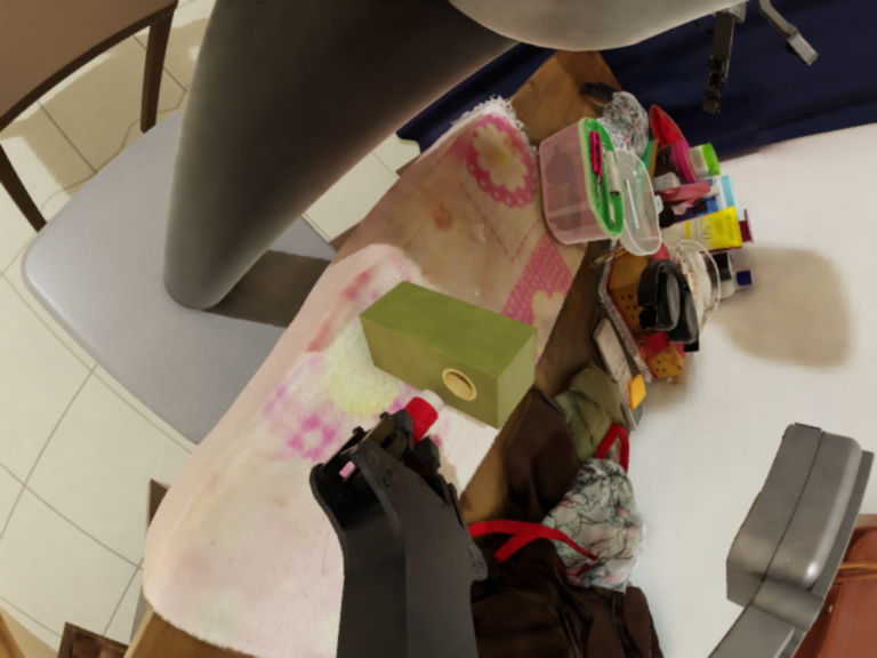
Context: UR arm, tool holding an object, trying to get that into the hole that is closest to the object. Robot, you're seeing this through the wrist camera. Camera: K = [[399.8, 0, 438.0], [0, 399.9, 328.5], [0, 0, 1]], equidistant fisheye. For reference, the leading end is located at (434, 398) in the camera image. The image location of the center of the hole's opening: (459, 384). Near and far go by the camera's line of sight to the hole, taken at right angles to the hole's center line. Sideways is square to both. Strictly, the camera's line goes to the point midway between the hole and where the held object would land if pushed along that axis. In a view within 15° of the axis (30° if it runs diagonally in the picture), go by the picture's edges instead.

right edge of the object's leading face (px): (443, 406)
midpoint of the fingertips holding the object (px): (408, 429)
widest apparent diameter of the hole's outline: 34 px
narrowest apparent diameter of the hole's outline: 17 px
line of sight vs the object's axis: 70 deg
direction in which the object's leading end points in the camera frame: [0.61, -0.64, 0.47]
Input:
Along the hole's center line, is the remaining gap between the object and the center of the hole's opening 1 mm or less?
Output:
no
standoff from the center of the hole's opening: 10.5 mm
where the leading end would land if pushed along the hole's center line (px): (445, 386)
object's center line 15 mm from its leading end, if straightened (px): (417, 416)
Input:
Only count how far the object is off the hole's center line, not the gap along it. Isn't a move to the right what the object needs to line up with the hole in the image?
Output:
Yes
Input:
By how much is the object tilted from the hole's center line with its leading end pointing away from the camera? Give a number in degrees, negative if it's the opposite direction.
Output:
-6
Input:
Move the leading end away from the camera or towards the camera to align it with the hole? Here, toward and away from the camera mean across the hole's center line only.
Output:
towards
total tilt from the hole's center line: 7 deg
